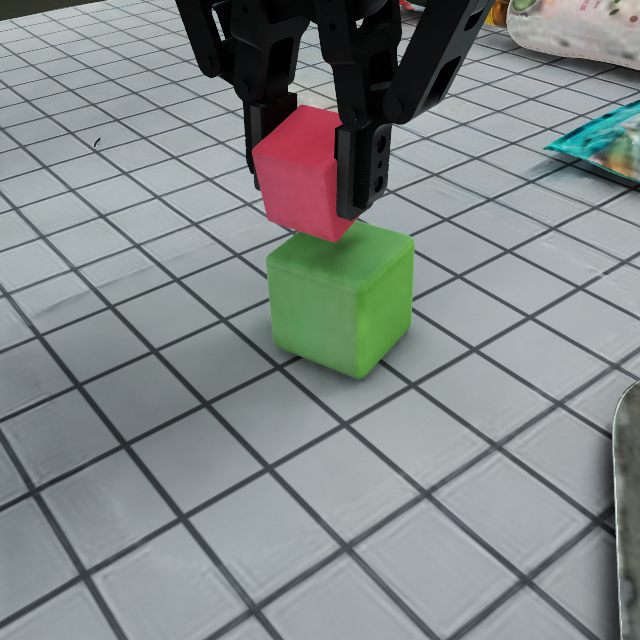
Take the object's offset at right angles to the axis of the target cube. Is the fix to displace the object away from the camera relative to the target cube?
No
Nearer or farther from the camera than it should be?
farther
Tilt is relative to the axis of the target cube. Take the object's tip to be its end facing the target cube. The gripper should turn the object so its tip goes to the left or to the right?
So the tip goes to the left.
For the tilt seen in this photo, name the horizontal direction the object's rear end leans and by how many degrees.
Left, 5.3°
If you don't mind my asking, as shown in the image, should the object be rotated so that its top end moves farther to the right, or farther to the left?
Its top end should move 5.3° farther to the right.
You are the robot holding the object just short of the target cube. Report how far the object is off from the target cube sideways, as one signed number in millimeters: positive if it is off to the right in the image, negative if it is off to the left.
-6.8 mm
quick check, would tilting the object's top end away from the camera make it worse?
no
